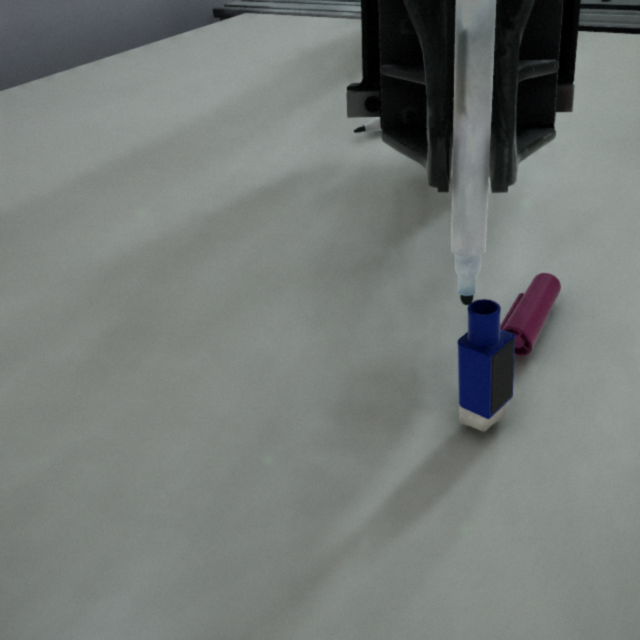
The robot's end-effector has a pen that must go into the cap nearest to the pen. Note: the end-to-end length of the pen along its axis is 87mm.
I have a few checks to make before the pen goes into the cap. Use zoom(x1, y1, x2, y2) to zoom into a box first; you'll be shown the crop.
zoom(390, 210, 520, 340)
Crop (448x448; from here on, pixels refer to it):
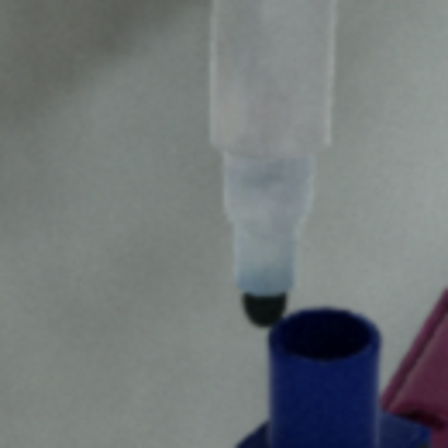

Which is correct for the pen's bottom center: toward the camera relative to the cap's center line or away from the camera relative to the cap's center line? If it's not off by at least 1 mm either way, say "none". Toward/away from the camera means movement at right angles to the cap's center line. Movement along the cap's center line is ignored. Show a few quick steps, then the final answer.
Bottom at (264, 326), cap at (324, 335)
Gap along the axis ≈ 0.7 mm
Pushed straight in, it lands at (264, 333)
Its miss has a component of 1.8 px away from the camera
Scale that way ≈ 6.6 px/mm
Offset = 1.8 / 6.6 = 0.3 mm
=> none

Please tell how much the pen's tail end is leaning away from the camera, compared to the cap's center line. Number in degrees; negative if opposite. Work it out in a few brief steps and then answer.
If it were straight, the pen would be seen about 58° from end-on
It's seen about 68° from end-on
Its tail end leans 68 - 58 = 10° away from the camera, so its bottom points toward the camera
=> 10
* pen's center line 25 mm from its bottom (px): (273, 26)
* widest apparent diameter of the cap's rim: 93 px
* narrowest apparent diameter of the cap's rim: 49 px
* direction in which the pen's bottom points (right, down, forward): [0.05, 0.92, 0.39]
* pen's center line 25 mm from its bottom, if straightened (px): (262, 47)
